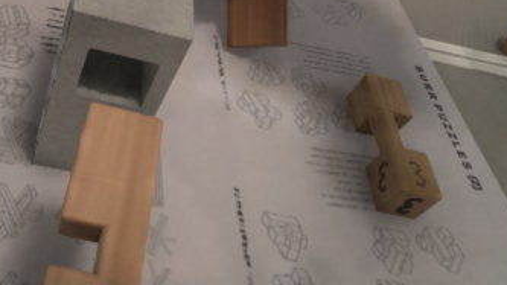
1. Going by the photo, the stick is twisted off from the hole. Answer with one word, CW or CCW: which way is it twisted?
CCW
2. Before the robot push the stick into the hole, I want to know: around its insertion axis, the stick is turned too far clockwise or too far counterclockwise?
Too far counterclockwise
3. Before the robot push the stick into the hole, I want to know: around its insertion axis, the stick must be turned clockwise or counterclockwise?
Clockwise
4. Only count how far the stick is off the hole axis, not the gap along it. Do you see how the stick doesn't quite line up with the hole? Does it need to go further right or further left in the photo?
It needs to go further left.
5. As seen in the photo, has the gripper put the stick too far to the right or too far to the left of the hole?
It has put it too far to the right.
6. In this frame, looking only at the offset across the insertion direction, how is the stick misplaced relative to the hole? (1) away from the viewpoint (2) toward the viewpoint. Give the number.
2
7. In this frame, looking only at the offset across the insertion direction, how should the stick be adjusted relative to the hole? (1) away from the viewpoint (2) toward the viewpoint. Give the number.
1
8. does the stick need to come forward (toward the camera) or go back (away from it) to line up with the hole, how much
back, 4 mm
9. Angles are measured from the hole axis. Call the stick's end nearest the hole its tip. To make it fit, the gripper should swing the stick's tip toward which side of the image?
Left
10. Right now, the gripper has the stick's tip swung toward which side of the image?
Right
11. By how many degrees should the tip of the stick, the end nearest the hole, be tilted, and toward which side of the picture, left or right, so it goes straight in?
5° to the left
